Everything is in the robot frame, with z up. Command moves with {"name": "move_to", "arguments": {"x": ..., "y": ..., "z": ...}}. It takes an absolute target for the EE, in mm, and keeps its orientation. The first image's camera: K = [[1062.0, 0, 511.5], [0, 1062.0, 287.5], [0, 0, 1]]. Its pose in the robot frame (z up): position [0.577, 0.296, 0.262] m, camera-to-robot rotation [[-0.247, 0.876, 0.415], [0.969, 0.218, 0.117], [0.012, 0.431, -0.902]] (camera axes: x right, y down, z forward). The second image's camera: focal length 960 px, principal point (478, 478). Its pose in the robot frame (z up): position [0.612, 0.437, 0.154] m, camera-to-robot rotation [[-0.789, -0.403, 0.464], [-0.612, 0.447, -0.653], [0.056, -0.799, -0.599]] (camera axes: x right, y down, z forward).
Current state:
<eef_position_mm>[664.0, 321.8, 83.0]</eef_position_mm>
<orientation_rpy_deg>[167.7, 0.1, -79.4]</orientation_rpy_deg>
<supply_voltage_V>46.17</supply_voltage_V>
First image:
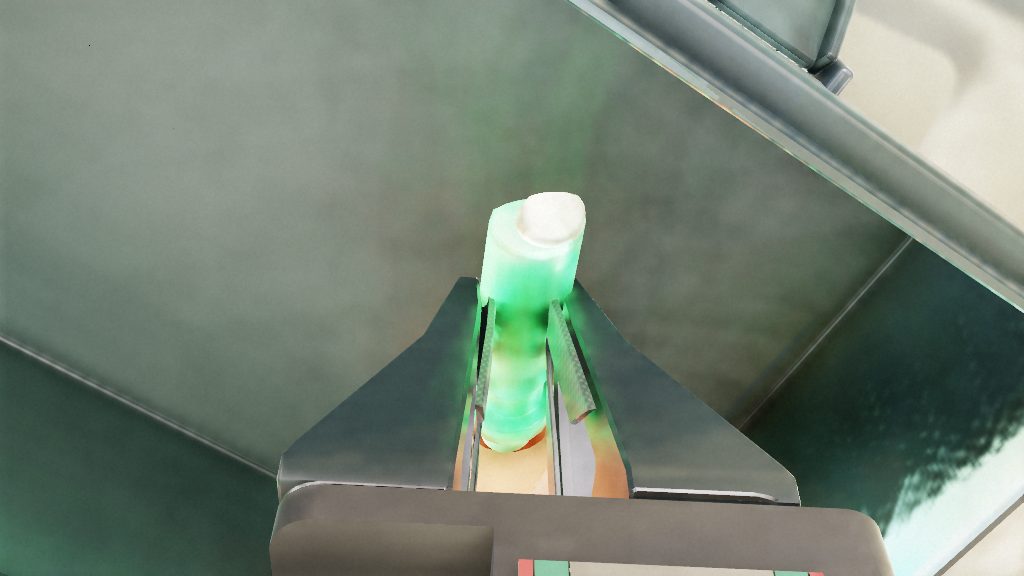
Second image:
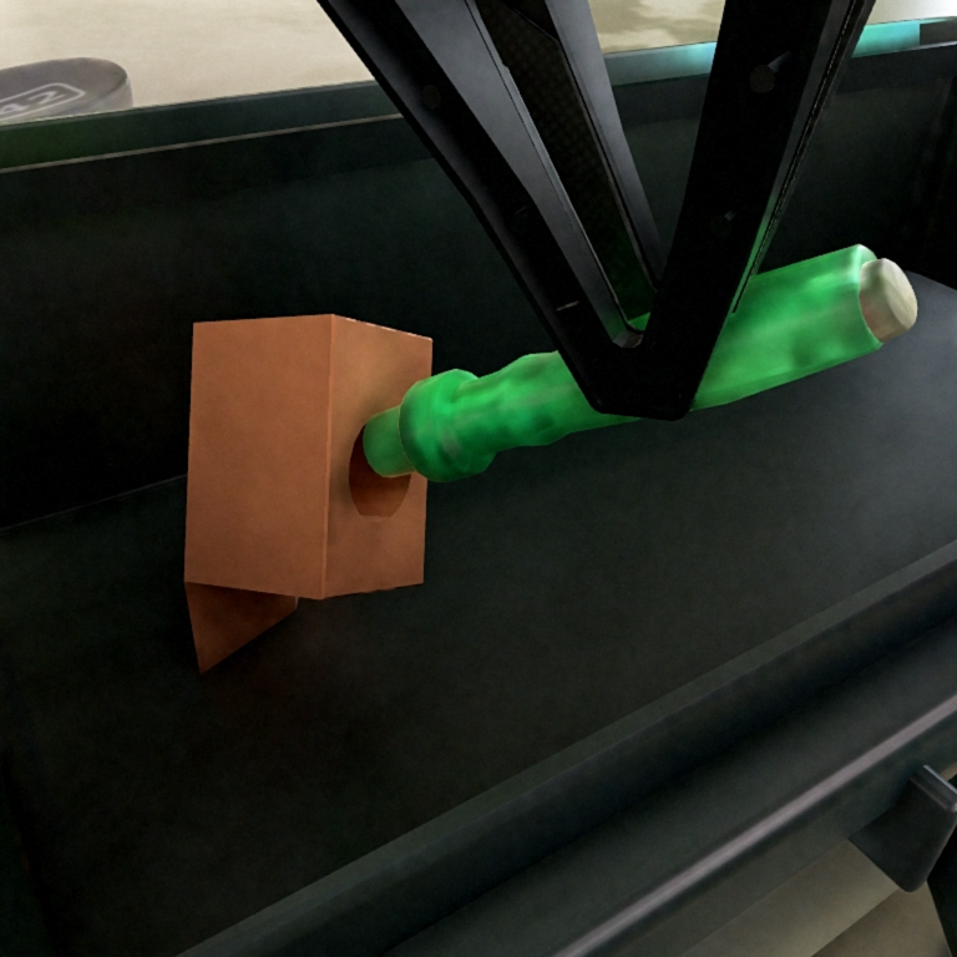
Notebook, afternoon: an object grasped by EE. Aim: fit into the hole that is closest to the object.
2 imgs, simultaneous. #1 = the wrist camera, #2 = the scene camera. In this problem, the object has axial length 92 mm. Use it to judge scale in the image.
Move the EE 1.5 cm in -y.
{"name": "move_to", "arguments": {"x": 664.0, "y": 306.8, "z": 83.0}}
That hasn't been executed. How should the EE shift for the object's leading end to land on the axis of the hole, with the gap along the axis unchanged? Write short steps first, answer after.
Now at [664.0, 321.8, 83.0]
Move by [-1.5, 0.2, -4.1]
x: 664.0 - 1.5 = 662.5
y: 321.8 + 0.2 = 322.0
z: 83.0 - 4.1 = 78.9
Final answer: {"name": "move_to", "arguments": {"x": 662.5, "y": 322.0, "z": 78.9}}
